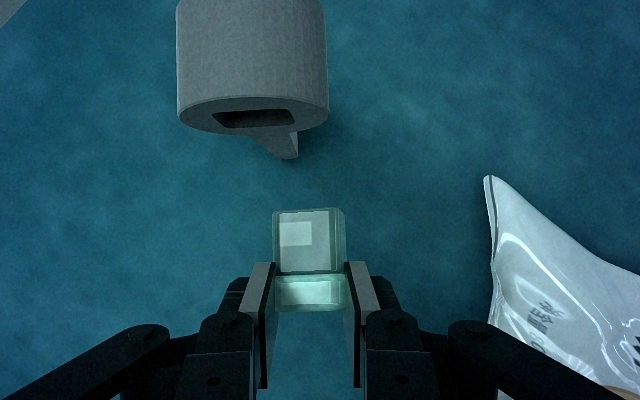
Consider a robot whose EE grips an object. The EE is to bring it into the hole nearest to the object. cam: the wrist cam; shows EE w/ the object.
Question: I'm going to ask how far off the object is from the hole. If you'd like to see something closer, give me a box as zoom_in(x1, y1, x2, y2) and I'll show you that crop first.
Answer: zoom_in(160, 60, 500, 400)
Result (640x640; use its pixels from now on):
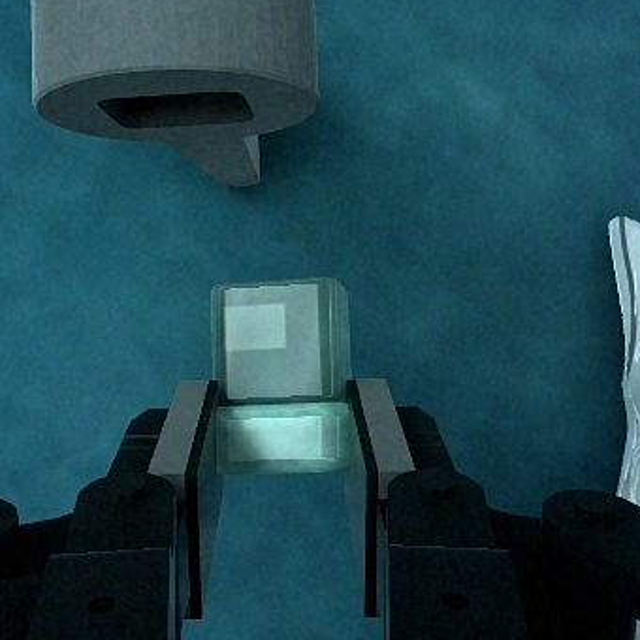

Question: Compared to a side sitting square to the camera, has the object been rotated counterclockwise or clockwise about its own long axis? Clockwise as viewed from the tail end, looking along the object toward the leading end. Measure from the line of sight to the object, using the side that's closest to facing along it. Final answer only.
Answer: Counterclockwise

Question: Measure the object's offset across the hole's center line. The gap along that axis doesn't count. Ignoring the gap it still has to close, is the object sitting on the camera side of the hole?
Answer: No

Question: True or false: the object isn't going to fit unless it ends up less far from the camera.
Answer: True

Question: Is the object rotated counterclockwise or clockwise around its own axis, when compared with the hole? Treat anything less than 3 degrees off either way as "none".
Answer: Counterclockwise

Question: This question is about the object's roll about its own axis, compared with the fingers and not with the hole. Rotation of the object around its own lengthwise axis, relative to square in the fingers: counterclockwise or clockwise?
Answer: Counterclockwise

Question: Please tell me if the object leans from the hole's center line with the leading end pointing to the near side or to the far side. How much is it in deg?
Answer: 6 degrees to the far side

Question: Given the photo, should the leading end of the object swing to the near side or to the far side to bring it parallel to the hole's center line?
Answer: Near side

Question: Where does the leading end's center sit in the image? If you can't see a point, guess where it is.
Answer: (281, 287)

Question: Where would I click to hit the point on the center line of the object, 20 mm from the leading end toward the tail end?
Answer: (284, 400)

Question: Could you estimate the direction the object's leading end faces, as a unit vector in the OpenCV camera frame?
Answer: [-0.04, -0.98, 0.19]

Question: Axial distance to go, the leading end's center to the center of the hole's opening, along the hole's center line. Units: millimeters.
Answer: 32.0 mm

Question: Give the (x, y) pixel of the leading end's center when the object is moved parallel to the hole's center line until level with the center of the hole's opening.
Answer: (273, 112)
